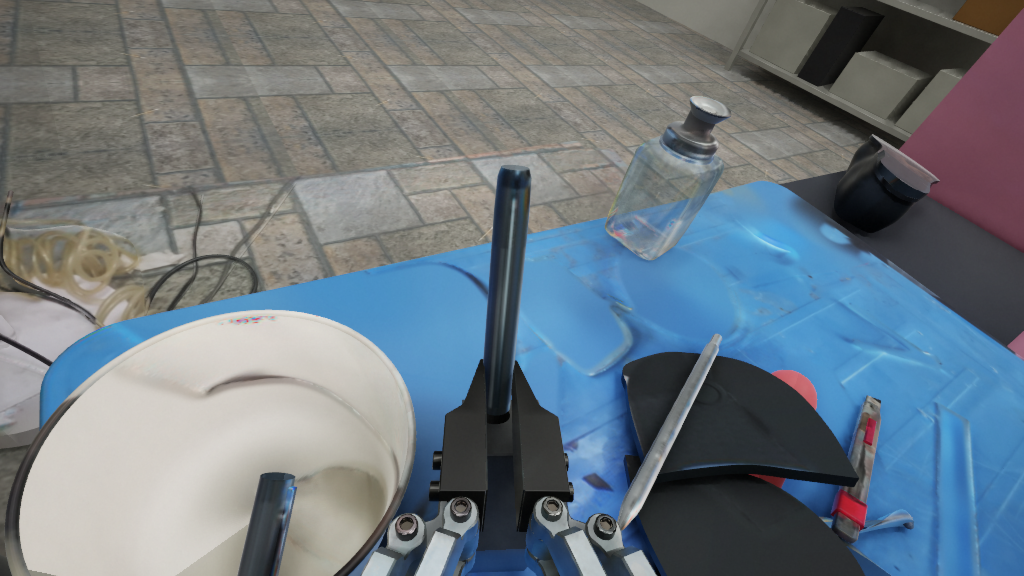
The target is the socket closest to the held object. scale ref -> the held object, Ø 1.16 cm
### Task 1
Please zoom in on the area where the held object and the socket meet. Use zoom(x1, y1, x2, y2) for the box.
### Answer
zoom(430, 320, 590, 480)
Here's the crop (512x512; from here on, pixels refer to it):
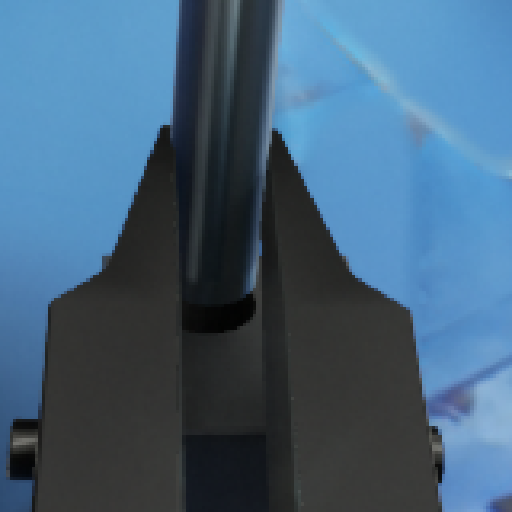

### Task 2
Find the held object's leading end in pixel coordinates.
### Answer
x=208, y=273

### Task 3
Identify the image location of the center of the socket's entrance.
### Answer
x=204, y=302

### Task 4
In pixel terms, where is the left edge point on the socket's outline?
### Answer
x=151, y=298

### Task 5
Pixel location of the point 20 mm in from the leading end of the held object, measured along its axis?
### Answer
x=220, y=133

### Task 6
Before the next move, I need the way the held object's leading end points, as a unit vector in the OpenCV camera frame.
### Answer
[-0.08, 0.90, 0.42]

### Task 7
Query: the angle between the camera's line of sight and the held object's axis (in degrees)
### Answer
51

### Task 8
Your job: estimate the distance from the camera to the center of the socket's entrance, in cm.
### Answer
19.0 cm

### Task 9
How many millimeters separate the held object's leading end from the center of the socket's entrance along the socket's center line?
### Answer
5.5 mm

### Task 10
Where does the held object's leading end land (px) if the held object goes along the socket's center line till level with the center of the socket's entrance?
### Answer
x=205, y=312

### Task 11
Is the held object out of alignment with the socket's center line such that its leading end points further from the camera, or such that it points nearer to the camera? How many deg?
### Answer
6° further

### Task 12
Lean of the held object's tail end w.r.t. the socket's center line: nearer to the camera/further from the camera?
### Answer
nearer

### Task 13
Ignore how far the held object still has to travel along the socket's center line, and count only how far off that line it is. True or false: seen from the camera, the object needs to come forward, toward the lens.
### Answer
False

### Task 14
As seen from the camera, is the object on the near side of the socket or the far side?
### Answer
near
